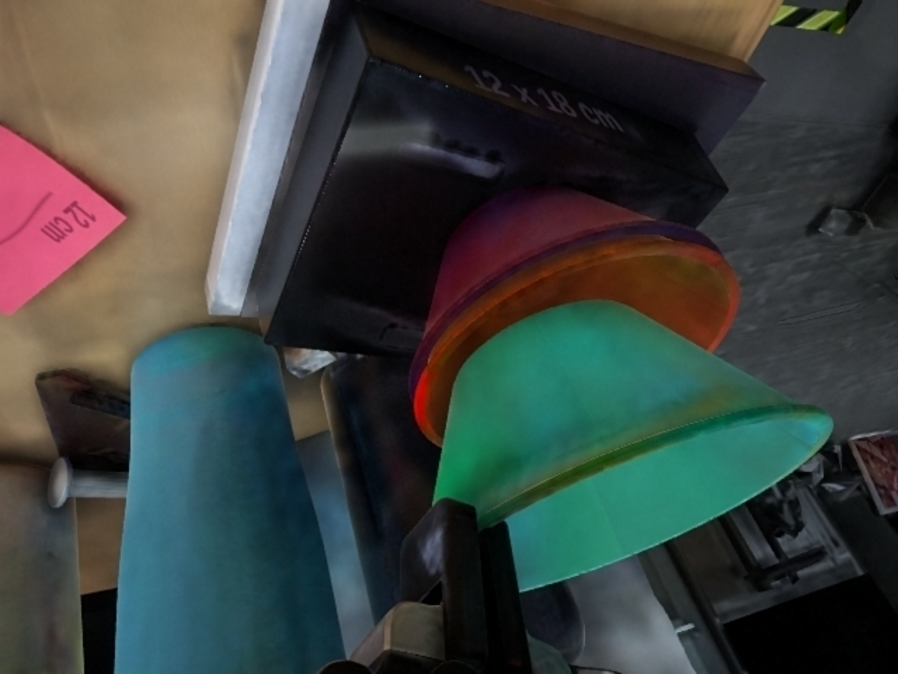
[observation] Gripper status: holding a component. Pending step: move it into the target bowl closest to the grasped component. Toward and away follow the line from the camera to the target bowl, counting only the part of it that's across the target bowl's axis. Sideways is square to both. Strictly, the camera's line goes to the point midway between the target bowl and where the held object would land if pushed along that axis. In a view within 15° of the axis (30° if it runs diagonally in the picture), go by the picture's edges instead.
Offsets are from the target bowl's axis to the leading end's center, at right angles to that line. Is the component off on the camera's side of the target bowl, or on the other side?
the camera's side
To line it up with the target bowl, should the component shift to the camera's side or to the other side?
the other side
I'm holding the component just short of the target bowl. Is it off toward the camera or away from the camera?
It's off toward the camera.
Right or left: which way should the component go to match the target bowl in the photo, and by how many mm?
Right, 8.7 mm
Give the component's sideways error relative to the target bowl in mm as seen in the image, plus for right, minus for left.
-8.7 mm
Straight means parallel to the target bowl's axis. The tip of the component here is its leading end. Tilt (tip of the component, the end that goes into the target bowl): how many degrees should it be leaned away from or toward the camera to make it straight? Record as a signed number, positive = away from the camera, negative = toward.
3.7°
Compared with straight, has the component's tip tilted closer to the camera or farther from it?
Closer to the camera.
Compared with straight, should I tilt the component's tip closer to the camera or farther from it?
Farther from the camera.
